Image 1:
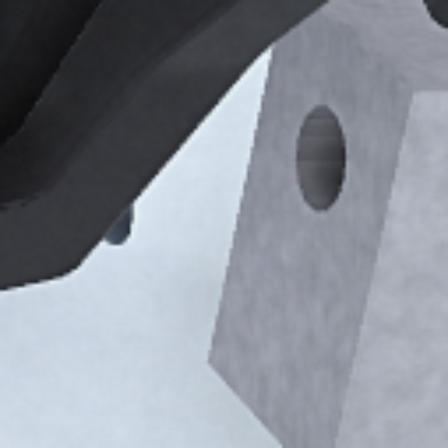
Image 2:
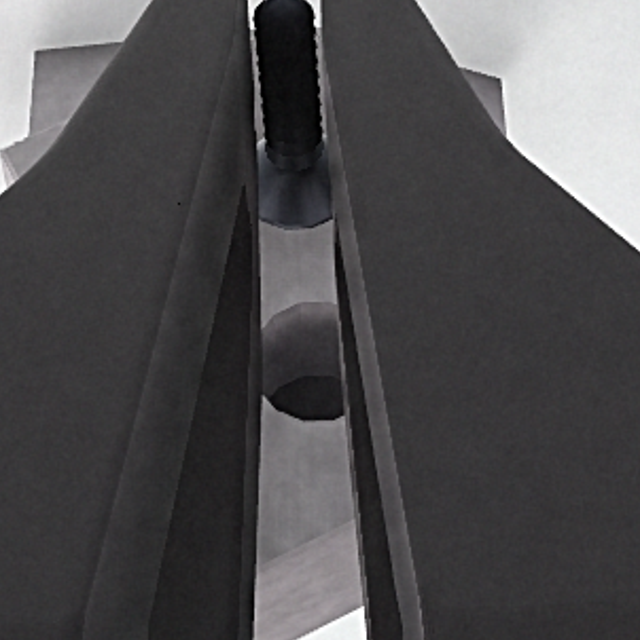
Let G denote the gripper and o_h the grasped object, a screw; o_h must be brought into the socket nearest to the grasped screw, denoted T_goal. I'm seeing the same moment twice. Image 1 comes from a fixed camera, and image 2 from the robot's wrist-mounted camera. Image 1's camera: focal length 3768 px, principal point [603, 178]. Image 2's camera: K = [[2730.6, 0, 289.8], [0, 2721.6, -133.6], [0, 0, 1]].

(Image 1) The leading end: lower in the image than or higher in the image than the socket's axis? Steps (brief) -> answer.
Leading end at [116, 199], socket at [320, 158]
Gap along the axis ≈ 16.7 mm
Pushed straight in, it lands at [305, 200]
Its miss has a component of 41.4 px down in the image
Scale that way ≈ 12.34 px/mm
Offset = 41.4 / 12.34 = 3.4 mm
Answer: lower
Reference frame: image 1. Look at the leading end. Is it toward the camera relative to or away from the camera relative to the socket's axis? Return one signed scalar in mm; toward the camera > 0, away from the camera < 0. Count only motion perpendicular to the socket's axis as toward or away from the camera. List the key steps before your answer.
Image 1: leading end at [116, 199], socket at [320, 158]
Image 2: leading end at [297, 181], socket at [316, 360]
Let g be the gap along the axis, d the offset away from image 1's camera, and s the offset downward in image 1
s ≈ 3.4 mm
In image 1 it looks 16.0 mm out along the axis: 0.89 g + 0.46 d = 16.0
In image 2 it looks -0.9 mm across the axis (right is positive): 0.64 d - 0.77 s = -0.9
Solving: g = 16.6 mm, d = 2.7 mm
Answer: -2.7
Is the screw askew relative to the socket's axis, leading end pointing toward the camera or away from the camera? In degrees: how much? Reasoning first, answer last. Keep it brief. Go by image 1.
If it were straight, the screw would be seen about 65° from end-on
It's seen about 69° from end-on
Its rear end leans 69 - 65 = 4° away from the camera, so its leading end points toward the camera
Answer: toward, 4°
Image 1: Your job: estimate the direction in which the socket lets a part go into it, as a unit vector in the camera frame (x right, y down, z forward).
[0.85, 0.00, 0.53]
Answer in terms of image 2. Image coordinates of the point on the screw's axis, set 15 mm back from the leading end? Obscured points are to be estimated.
[285, 31]
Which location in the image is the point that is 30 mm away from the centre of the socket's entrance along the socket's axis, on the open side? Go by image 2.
[311, 130]
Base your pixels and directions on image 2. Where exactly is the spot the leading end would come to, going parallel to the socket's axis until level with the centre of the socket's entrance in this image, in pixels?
[301, 303]
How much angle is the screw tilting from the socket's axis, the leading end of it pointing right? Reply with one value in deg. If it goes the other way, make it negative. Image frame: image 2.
2
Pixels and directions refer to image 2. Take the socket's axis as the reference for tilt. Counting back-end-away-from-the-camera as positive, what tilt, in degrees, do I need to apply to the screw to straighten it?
-6 degrees
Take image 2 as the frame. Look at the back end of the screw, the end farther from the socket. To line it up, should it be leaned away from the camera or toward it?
Toward it
